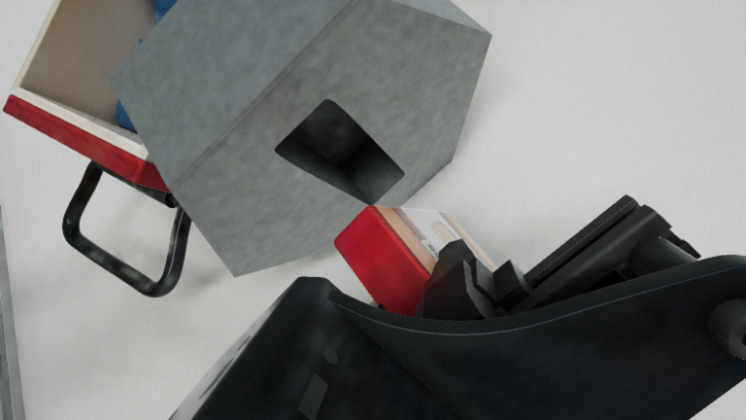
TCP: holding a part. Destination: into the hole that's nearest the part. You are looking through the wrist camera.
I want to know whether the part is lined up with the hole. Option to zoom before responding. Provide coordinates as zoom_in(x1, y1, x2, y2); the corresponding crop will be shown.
zoom_in(170, 40, 510, 380)
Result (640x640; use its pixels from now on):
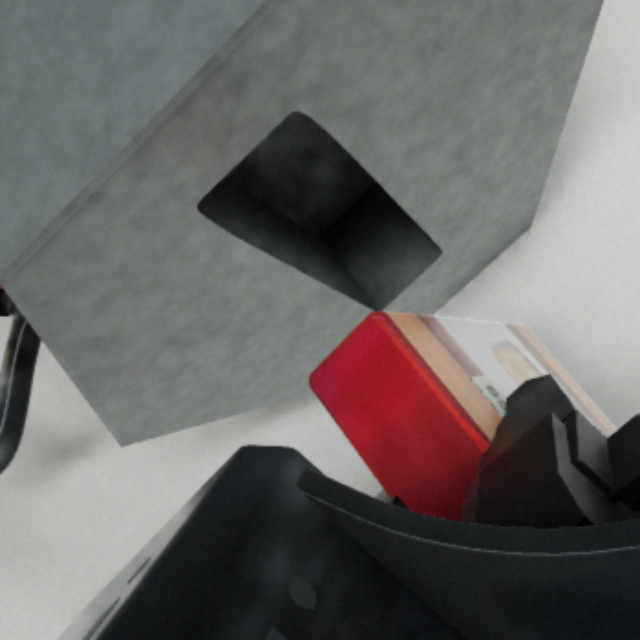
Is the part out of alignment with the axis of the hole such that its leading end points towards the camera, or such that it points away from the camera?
Towards
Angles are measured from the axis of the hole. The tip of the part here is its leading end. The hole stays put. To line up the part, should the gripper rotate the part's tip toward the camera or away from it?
Rotate the tip 2° away from the camera.
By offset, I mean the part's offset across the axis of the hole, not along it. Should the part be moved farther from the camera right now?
No
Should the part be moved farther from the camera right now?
No
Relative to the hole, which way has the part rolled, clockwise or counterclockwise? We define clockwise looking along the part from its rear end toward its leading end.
Counterclockwise
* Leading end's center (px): (435, 343)
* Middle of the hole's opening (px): (349, 236)
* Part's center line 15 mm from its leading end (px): (484, 403)
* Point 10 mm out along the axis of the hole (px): (379, 272)
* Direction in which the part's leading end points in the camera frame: [-0.59, -0.73, 0.34]
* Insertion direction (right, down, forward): [-0.58, -0.72, 0.37]
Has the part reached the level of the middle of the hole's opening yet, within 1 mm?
No
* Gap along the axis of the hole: 25.6 mm
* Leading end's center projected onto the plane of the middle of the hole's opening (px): (359, 252)
